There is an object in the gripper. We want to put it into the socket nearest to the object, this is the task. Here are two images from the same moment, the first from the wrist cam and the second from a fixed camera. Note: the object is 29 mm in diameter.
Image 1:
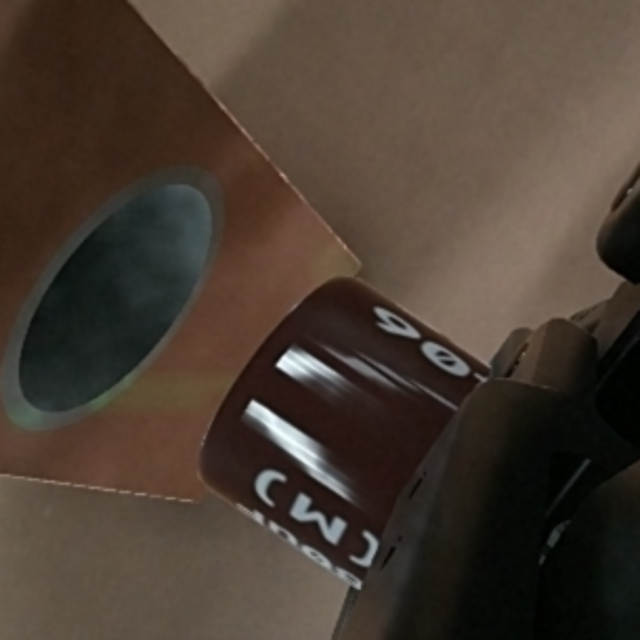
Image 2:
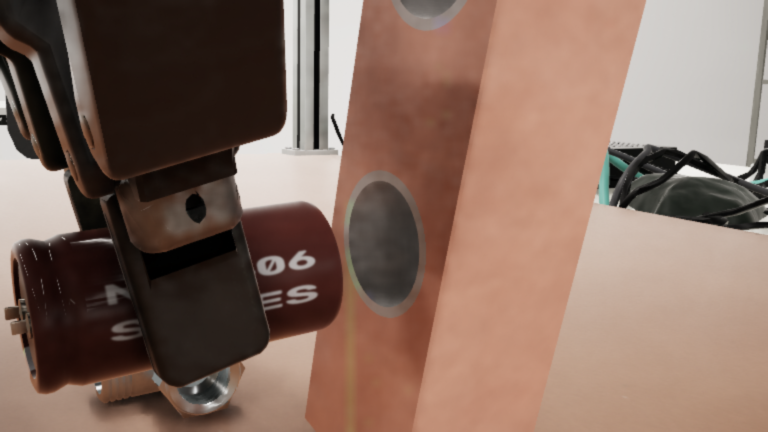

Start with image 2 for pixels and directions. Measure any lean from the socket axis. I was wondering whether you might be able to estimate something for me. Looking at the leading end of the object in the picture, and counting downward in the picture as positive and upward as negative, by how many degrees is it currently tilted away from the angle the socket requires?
-4°

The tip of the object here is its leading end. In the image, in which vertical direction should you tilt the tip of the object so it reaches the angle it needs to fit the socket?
Down

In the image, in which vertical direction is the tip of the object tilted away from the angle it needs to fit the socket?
Up

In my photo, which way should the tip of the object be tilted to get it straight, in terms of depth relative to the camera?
Away from the camera

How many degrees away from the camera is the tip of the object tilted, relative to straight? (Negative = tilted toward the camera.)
-3°

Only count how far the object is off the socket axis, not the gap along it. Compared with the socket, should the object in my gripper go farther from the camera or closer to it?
It should go farther from the camera.

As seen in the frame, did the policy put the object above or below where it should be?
Below

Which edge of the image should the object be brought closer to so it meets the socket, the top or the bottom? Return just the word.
top
